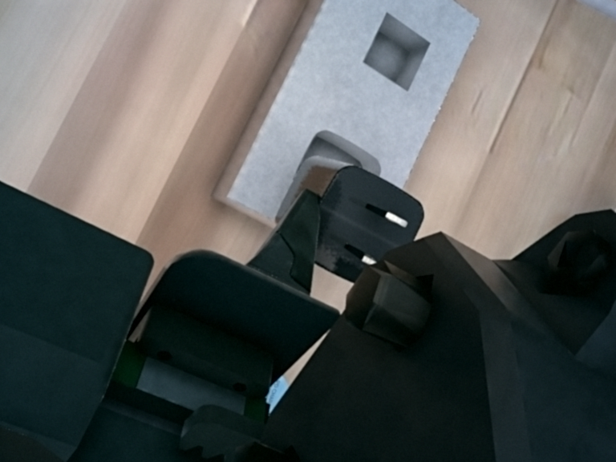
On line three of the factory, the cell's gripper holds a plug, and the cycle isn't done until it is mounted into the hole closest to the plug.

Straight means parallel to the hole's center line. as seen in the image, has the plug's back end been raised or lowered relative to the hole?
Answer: it's been lowered.

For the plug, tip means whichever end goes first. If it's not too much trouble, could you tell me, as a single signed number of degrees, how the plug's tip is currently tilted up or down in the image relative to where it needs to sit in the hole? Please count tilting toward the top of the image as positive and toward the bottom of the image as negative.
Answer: +7.3°

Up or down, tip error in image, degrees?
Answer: Up 7.3°

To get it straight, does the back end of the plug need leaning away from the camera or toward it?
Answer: Away from the camera

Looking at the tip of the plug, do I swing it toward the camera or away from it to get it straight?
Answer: Toward

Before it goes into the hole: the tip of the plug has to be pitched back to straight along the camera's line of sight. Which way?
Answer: Toward the lens

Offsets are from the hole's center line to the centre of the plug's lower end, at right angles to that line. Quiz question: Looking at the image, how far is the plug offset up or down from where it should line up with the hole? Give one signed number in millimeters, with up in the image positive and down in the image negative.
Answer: -10.8 mm

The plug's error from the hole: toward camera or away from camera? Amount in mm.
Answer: Toward camera, 16.1 mm.

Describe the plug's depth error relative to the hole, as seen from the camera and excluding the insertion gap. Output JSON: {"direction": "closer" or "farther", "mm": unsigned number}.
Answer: {"direction": "closer", "mm": 16.1}

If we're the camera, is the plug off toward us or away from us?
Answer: toward us
